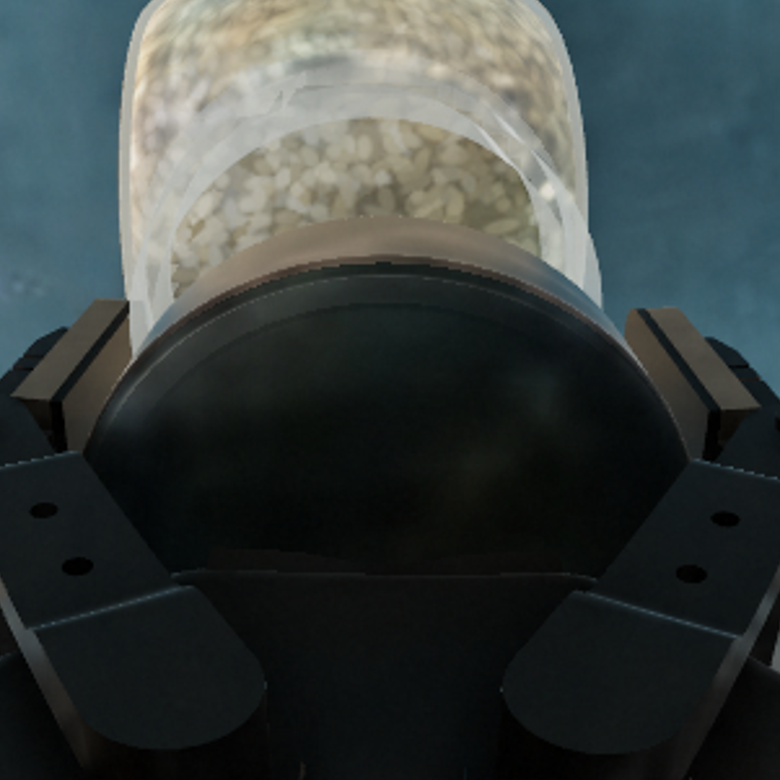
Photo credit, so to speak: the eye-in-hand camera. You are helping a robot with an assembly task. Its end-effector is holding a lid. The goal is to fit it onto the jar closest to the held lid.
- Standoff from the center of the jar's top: 15 mm

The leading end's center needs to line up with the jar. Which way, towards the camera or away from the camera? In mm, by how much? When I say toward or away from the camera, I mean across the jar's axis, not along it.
14 mm towards
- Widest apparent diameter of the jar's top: 476 px
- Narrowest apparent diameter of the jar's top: 432 px

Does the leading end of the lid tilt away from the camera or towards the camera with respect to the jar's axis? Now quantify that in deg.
7.2° away

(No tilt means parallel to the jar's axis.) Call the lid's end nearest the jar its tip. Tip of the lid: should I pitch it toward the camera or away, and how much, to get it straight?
Toward, 7.2°
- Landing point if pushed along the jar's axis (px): (373, 424)
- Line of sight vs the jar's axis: 24.4°
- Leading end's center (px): (385, 485)

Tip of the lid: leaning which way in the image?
Right

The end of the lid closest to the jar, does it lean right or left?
It leans right.
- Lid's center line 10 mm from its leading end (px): (385, 525)
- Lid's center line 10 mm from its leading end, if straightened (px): (394, 533)
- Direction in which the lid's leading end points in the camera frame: [-0.05, -0.12, 0.99]
